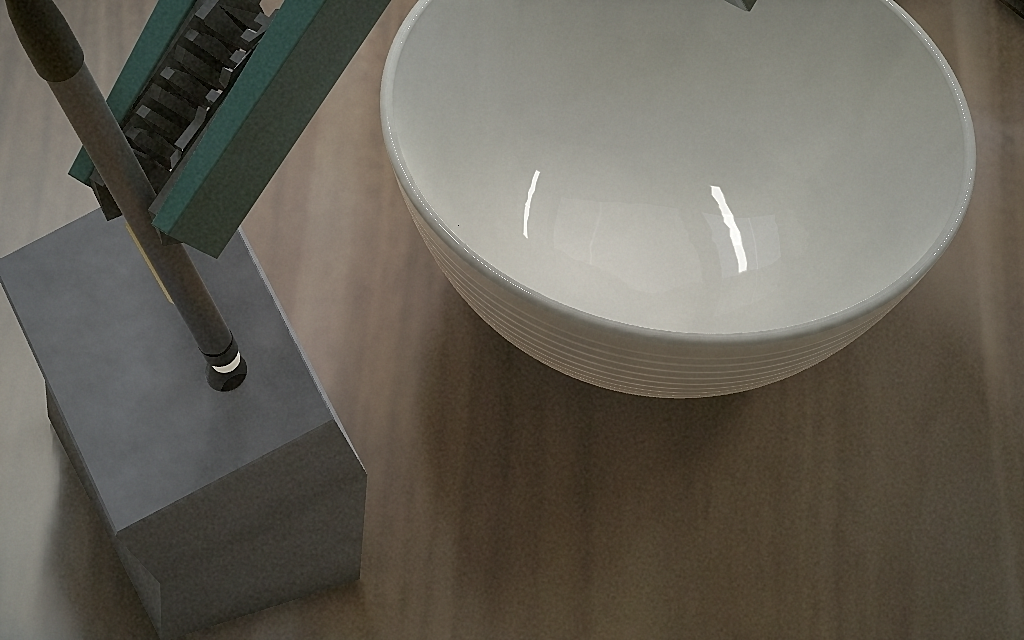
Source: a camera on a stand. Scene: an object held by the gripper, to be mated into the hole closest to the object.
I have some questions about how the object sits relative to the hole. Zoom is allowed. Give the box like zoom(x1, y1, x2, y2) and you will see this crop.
zoom(180, 290, 310, 420)
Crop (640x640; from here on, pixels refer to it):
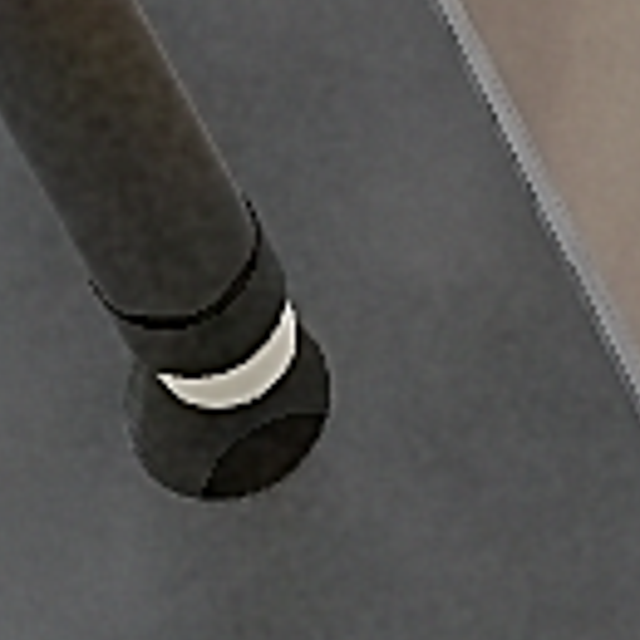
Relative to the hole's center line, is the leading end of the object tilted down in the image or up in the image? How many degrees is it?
2 degrees down
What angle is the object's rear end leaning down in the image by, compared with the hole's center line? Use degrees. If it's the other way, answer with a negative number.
-2
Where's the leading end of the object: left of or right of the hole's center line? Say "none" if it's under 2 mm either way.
none
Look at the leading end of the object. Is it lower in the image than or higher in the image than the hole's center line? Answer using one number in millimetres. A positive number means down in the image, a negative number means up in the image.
-1.5
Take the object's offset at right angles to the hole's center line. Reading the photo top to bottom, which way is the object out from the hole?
Toward the top
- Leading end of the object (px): (228, 347)
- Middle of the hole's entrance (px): (226, 401)
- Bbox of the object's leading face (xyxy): [156, 281, 300, 414]
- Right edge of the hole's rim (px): (331, 395)
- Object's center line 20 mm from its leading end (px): (116, 147)
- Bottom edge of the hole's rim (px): (221, 501)
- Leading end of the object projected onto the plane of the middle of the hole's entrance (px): (241, 367)
